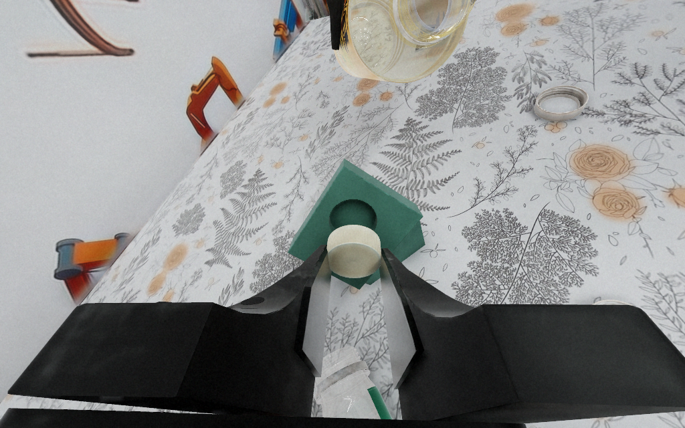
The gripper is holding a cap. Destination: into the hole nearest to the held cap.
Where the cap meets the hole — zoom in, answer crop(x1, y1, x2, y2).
crop(300, 180, 410, 290)
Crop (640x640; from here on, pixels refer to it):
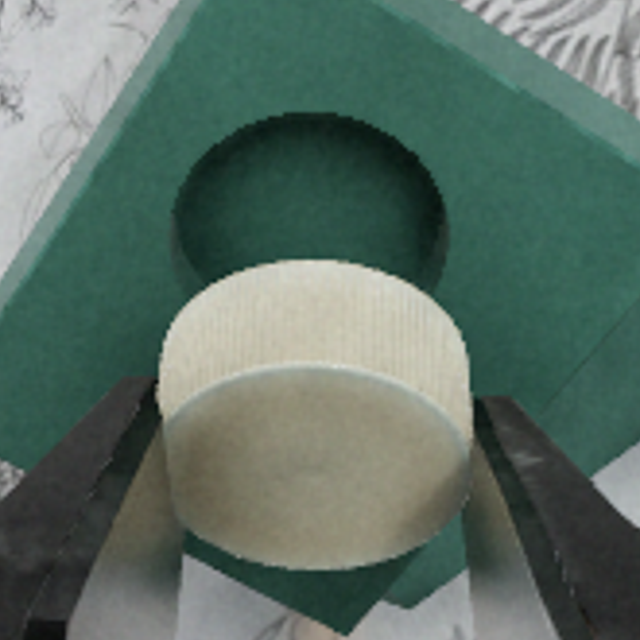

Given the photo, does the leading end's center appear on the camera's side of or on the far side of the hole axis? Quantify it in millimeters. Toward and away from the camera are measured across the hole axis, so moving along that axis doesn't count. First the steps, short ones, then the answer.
Leading end at (313, 370), hole at (308, 242)
Gap along the axis ≈ 20.1 mm
Pushed straight in, it lands at (311, 274)
Its miss has a component of 32.9 px away from the camera
Scale that way ≈ 7.92 px/mm
Offset = 32.9 / 7.92 = 4.2 mm
Answer: Far side, 4.2 mm

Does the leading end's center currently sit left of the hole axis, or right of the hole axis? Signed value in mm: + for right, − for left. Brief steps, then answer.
Leading end at (313, 370), hole at (308, 242)
Gap along the axis ≈ 20.1 mm
Pushed straight in, it lands at (311, 274)
Its miss has a component of 1.6 px right
Scale that way ≈ 8.95 px/mm
Offset = 1.6 / 8.95 = 0.2 mm
Answer: 0.2

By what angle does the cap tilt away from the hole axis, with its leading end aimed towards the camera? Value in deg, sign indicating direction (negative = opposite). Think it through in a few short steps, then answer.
Leading end at (313, 370)
10 mm back along its center line: (312, 448)
If it were straight, that would be at (315, 428)
The difference has a component of 22.7 px away from the camera
At about 8.84 px/mm, that's 22.7 / 8.84 = 2.6 mm
Its rear end leans asin(2.6 / 10) = 15° that way, so its leading end points towards the camera
Answer: 15

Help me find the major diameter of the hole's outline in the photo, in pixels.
280 px

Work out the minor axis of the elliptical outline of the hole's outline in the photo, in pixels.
248 px

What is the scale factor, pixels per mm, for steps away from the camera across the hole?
8.0

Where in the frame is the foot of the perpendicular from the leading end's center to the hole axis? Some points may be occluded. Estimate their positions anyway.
(310, 335)
